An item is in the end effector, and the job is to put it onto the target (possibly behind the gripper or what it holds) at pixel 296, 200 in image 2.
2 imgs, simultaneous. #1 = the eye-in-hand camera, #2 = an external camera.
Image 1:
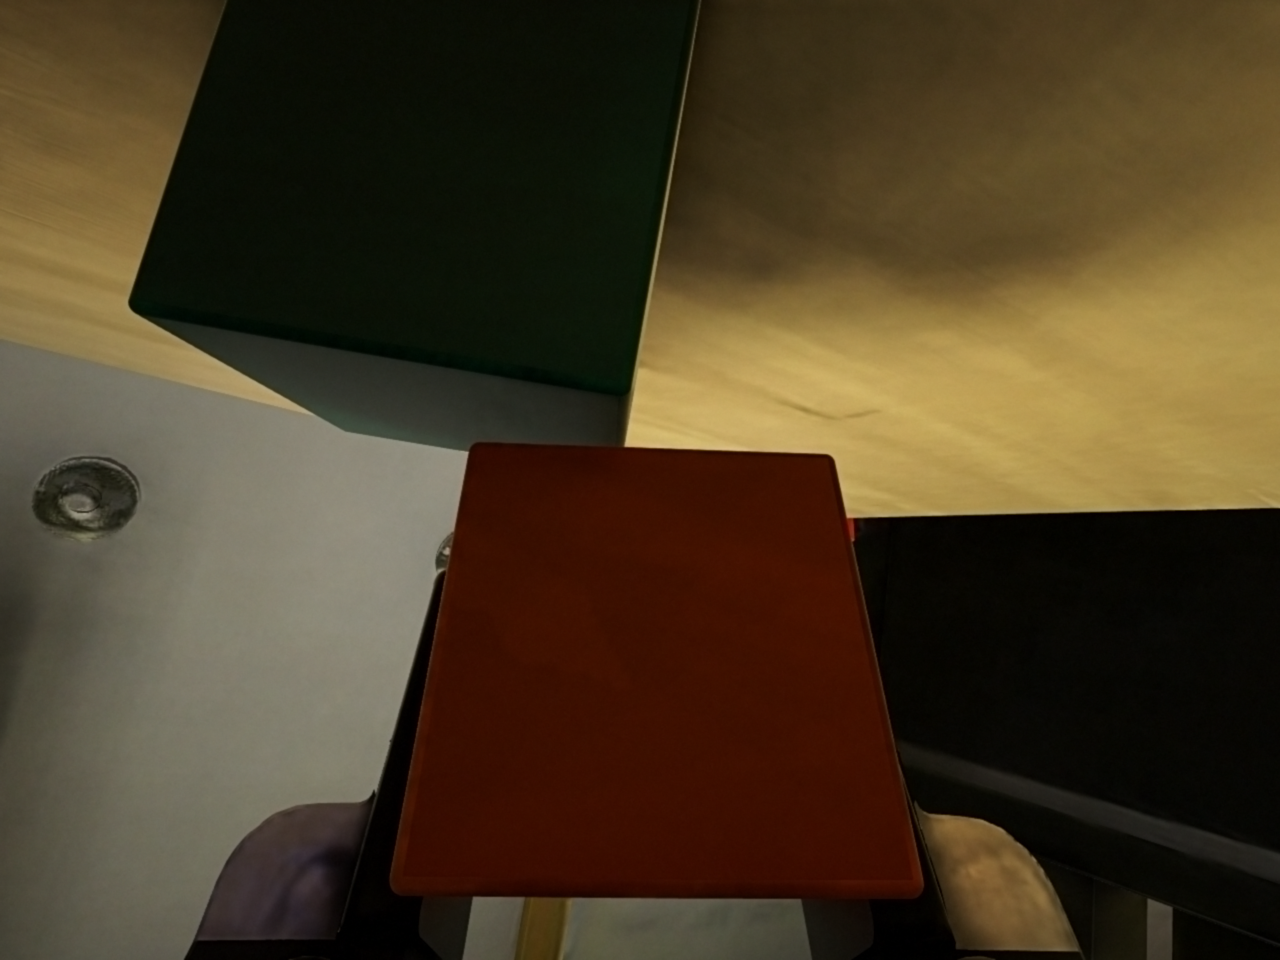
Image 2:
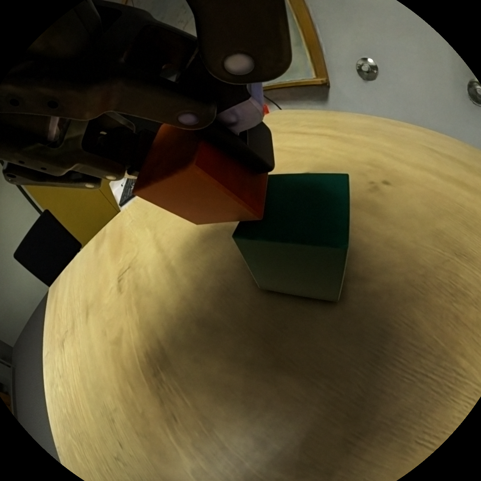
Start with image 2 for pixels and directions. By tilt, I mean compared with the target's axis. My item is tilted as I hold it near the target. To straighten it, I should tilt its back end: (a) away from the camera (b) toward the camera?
a
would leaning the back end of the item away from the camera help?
yes
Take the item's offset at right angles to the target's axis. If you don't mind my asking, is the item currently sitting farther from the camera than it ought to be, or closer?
farther
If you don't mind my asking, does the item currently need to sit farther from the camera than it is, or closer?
closer
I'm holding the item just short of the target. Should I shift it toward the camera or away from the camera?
I should shift it toward the camera.
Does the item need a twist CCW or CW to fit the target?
It needs a 2° twist CW.
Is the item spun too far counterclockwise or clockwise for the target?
Counterclockwise
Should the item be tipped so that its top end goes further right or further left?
right
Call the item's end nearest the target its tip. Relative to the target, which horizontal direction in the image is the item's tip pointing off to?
Right
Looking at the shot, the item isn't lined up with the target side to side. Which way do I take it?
Right
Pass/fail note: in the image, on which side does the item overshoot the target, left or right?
Left
